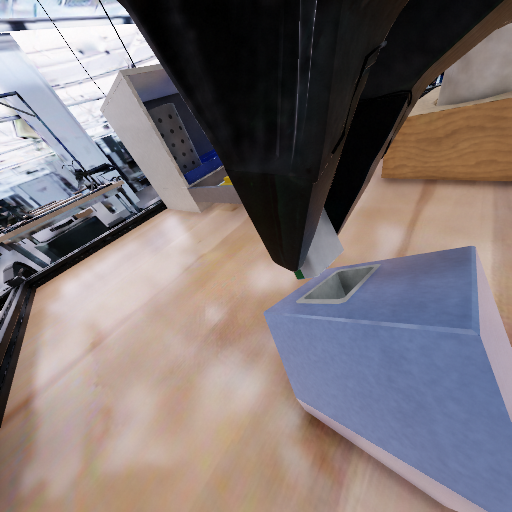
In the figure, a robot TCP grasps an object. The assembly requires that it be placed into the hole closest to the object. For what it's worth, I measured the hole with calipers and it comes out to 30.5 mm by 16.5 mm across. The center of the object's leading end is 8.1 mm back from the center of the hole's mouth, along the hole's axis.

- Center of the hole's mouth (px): (339,282)
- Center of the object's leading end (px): (322,265)
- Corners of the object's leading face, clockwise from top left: (296,281), (324,256), (345,250), (318,277)
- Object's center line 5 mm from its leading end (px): (316,254)
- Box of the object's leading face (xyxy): [296, 250, 345, 281]
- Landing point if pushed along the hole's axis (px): (328,283)

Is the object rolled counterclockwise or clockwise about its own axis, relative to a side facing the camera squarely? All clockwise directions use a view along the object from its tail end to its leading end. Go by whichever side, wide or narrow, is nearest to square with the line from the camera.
Clockwise

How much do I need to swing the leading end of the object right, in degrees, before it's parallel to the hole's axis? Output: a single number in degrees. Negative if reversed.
-5

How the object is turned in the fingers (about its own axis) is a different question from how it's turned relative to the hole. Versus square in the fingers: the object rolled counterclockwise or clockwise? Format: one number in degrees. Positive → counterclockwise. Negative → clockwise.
2

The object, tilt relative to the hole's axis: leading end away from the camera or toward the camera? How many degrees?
Away, 5°

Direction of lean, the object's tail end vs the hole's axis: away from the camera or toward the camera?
Toward

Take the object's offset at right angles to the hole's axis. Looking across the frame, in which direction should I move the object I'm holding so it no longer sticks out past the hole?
To the right.

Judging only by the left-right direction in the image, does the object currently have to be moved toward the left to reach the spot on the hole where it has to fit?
No
